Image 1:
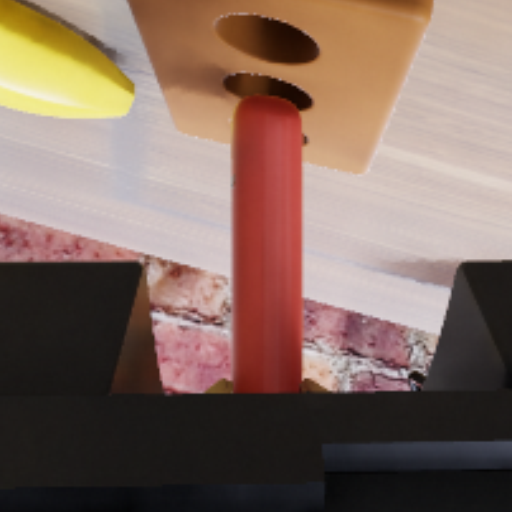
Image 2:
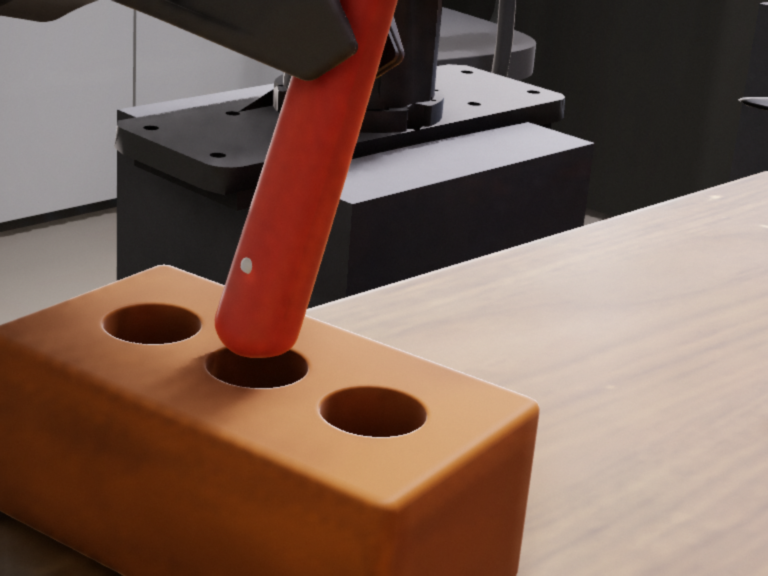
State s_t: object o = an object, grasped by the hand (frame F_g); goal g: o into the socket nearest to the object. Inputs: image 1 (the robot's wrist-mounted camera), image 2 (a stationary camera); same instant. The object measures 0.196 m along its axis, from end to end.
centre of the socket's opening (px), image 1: [267, 92]
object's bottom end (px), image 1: [266, 97]
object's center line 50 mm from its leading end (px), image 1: [247, 349]
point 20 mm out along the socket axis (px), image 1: [244, 181]
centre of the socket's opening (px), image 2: [257, 365]
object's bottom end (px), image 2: [248, 352]
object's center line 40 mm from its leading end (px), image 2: [295, 158]
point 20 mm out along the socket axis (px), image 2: [261, 270]
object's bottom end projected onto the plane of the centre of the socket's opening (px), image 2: [248, 361]
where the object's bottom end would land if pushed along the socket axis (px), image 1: [268, 89]
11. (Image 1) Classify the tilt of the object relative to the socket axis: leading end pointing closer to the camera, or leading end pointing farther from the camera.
closer
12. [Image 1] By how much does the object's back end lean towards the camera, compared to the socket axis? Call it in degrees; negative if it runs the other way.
-5
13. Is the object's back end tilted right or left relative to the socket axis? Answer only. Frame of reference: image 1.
right
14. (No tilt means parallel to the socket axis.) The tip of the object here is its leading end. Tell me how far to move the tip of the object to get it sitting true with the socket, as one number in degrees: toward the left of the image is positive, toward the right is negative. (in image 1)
-10°
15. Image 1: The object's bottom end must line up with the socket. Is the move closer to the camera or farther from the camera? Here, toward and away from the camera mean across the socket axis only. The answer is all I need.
farther
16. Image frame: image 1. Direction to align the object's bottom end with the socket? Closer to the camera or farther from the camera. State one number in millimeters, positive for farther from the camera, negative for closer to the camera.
2.4
